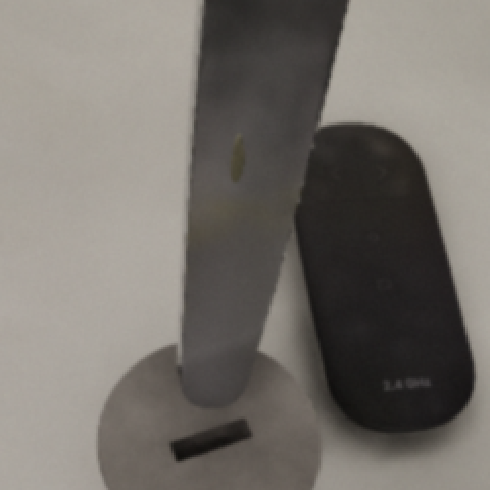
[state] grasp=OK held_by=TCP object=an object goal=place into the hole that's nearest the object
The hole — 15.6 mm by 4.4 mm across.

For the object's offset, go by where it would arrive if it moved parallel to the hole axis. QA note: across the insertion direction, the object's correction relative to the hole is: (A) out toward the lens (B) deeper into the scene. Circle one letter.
A
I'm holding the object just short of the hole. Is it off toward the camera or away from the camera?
It's off away from the camera.
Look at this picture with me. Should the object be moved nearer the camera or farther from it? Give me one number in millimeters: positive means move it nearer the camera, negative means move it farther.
+5.5 mm
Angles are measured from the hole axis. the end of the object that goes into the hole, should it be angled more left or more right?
right
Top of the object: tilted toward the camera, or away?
Away
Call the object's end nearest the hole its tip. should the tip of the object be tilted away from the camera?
yes
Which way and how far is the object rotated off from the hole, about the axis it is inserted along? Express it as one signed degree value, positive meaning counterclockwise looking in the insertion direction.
-9°
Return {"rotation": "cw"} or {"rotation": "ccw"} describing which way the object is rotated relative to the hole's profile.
{"rotation": "cw"}
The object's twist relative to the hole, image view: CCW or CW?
CW
